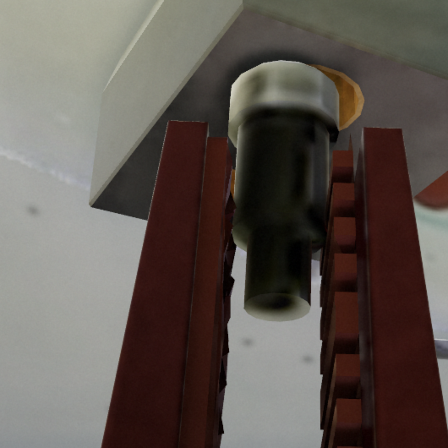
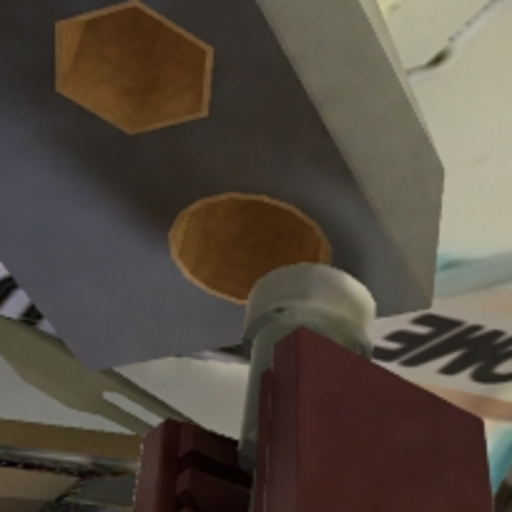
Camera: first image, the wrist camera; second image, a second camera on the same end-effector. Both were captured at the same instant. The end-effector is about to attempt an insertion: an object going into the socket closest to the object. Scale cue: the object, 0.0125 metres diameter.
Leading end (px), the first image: (284, 89)
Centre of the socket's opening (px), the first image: (298, 103)
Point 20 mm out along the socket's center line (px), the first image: (300, 247)
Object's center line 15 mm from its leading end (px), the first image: (281, 198)
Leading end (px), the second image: (312, 299)
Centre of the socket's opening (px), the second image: (250, 251)
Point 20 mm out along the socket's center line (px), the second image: (217, 412)
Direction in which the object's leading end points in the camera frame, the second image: [0.10, -0.71, 0.70]
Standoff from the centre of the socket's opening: 2.9 mm
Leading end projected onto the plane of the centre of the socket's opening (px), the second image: (316, 278)
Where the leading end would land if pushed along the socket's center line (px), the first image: (284, 69)

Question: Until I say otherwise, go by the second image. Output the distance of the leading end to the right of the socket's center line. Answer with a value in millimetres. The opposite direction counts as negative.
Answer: 6.9

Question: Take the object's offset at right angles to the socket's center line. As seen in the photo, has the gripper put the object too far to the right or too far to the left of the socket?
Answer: It has put it too far to the right.

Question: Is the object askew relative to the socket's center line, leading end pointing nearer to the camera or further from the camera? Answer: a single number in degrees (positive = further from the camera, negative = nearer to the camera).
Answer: 1

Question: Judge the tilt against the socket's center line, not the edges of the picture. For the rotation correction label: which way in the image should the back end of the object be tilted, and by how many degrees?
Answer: Left, 2°

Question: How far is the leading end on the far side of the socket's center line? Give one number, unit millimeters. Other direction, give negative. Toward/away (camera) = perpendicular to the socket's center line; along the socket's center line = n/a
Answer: 2.1
